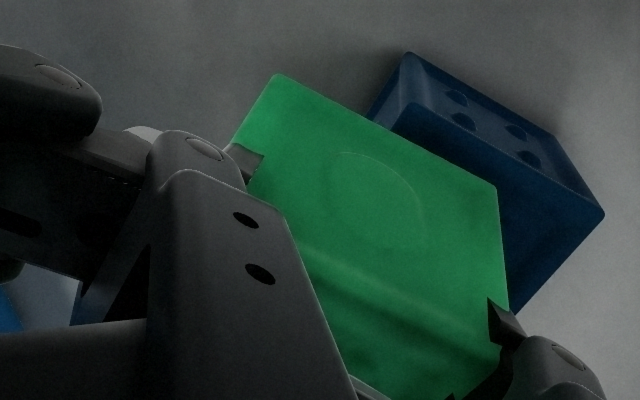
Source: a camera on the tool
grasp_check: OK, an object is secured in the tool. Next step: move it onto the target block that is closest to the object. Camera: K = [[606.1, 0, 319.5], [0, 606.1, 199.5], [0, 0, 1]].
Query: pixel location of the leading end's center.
(335, 215)
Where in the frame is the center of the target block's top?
(443, 246)
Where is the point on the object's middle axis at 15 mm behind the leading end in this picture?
(324, 254)
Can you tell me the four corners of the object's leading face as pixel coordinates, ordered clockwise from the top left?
(276, 68), (499, 185), (381, 330), (196, 241)
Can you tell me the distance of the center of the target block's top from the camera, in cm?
15.3 cm
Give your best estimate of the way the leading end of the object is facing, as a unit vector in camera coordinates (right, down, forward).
[0.18, -0.54, 0.82]
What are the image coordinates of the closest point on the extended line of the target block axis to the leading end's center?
(444, 254)
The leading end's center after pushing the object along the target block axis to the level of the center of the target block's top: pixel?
(336, 208)
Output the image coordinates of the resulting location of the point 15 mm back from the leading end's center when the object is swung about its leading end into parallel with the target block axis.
(329, 247)
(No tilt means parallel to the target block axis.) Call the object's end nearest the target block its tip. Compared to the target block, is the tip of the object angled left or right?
Right.
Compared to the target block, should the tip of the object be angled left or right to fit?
Left.
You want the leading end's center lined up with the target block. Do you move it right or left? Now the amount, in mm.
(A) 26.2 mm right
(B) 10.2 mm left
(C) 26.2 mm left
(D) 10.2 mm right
A
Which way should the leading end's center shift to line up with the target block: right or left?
Right
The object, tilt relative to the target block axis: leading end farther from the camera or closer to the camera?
Closer
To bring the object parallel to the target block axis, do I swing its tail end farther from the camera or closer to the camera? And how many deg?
7° closer
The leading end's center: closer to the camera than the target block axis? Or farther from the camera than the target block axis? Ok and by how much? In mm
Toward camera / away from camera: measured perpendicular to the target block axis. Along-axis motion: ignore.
9.9 mm closer
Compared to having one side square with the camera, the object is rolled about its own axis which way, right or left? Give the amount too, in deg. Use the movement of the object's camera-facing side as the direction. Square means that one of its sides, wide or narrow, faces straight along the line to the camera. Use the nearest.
14° right
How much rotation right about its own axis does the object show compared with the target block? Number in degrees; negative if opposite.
-2
